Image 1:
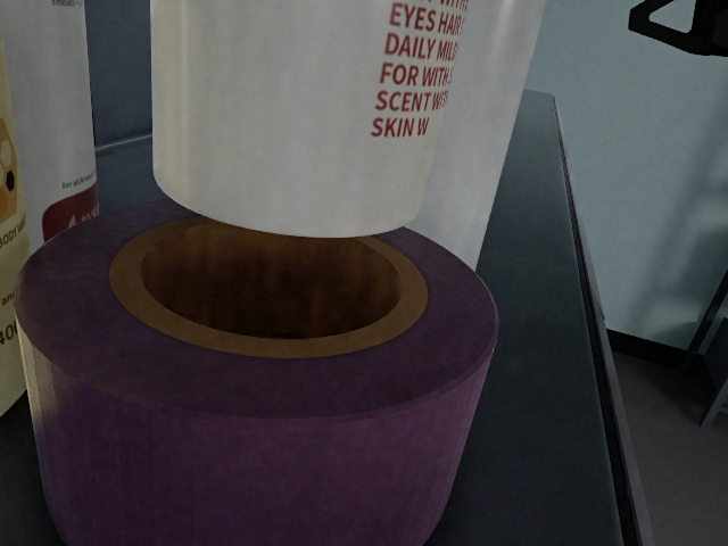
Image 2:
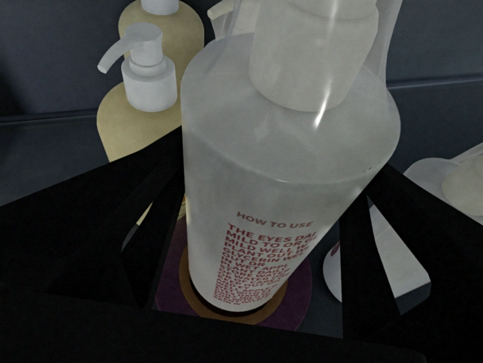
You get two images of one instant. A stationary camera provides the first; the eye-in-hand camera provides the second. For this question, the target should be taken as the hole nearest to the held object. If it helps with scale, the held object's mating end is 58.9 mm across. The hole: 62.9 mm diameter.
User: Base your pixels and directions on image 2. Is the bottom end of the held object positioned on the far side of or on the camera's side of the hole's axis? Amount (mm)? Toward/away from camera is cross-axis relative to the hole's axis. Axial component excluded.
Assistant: 3.7 mm to the camera's side
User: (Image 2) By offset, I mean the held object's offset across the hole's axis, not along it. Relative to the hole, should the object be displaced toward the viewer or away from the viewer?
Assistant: Away from the viewer
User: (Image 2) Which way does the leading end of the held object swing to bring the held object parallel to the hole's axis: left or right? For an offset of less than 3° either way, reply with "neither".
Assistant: neither
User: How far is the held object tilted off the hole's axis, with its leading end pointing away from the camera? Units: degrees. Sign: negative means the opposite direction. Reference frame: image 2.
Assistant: 0.4
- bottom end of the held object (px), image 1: (293, 188)
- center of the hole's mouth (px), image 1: (277, 267)
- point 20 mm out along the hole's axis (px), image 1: (284, 190)
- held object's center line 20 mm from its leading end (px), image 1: (303, 96)
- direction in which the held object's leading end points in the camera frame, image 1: [-0.16, 0.89, 0.43]
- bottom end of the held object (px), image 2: (236, 261)
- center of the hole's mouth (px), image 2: (234, 268)
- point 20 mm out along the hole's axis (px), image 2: (237, 257)
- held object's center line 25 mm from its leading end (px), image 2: (241, 246)
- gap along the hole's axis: 21.7 mm
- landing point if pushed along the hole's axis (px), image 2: (233, 273)
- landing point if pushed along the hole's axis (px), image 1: (285, 273)
